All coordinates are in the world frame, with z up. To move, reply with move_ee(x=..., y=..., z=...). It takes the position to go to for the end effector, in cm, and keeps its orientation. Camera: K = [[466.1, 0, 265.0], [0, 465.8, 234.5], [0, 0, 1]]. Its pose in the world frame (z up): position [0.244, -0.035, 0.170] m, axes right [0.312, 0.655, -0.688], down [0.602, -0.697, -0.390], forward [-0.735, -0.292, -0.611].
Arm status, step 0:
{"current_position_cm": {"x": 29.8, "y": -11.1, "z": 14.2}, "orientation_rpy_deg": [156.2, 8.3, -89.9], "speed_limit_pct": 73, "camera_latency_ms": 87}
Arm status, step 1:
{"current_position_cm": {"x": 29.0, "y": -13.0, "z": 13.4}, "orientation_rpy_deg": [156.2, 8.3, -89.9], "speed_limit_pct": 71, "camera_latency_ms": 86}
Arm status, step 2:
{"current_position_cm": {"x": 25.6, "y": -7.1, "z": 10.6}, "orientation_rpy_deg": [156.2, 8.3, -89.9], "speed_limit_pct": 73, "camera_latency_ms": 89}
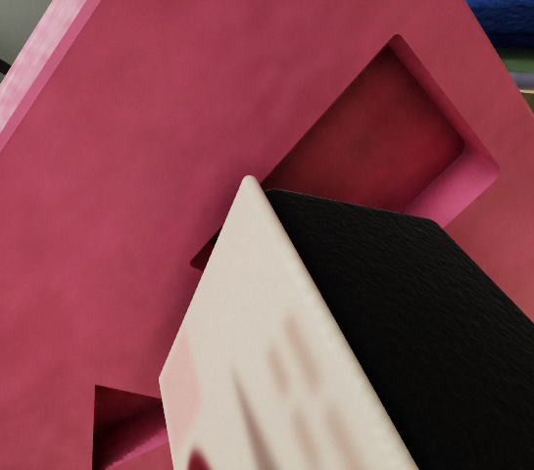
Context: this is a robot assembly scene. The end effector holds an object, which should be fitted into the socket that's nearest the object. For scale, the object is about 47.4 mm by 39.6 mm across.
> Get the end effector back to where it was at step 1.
move_ee(x=29.0, y=-13.0, z=13.4)
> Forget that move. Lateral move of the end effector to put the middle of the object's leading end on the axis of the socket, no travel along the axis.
move_ee(x=25.6, y=-5.2, z=10.2)
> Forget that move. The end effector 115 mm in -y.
move_ee(x=25.6, y=-18.6, z=10.6)
